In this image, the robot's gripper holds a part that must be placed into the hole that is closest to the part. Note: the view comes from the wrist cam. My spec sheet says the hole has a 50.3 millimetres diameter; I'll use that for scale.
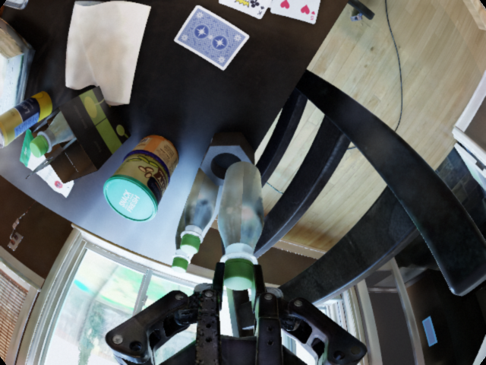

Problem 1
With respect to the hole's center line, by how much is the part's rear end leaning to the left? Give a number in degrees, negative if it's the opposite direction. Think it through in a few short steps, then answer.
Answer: Leading end at (242, 177)
50 mm back along its center line: (241, 198)
If it were straight, that would be at (241, 202)
The difference has a component of 0.0 px to the right
At about 0.84 px/mm, that's 0.0 / 0.84 = 0.0 mm
Its rear end leans asin(0.0 / 50) = 0° that way
Final answer: 0
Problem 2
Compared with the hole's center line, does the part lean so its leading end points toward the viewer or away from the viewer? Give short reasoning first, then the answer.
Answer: Leading end at (242, 177)
50 mm back along its center line: (241, 198)
If it were straight, that would be at (241, 202)
The difference has a component of 3.3 px toward the viewer
At about 0.61 px/mm, that's 3.3 / 0.61 = 5.4 mm
Its rear end leans asin(5.4 / 50) = 6° that way, so its leading end points away from the viewer
Final answer: Away
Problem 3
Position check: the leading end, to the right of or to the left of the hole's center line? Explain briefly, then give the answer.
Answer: Leading end at (242, 177), hole at (226, 167)
Gap along the axis ≈ 31.7 mm
Pushed straight in, it lands at (243, 164)
Its miss has a component of 16.5 px to the right
Scale that way ≈ 0.66 px/mm
Offset = 16.5 / 0.66 = 25.0 mm
Final answer: Right
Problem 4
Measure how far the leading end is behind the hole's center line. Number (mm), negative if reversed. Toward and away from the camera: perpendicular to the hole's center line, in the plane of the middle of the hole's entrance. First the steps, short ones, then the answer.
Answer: Leading end at (242, 177), hole at (226, 167)
Gap along the axis ≈ 31.7 mm
Pushed straight in, it lands at (243, 164)
Its miss has a component of 4.6 px toward the viewer
Scale that way ≈ 0.54 px/mm
Offset = 4.6 / 0.54 = 8.5 mm
Final answer: -8.5
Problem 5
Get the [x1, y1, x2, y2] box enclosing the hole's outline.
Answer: [210, 152, 243, 180]
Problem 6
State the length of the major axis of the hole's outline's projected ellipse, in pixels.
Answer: 33 px
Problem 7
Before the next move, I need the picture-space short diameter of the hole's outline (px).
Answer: 27 px
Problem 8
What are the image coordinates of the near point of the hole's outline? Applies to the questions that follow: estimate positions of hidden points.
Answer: (228, 152)
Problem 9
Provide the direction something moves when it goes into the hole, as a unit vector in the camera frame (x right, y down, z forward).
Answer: [0.04, -0.62, 0.78]
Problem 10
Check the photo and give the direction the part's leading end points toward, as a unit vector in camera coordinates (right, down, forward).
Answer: [0.02, -0.53, 0.85]
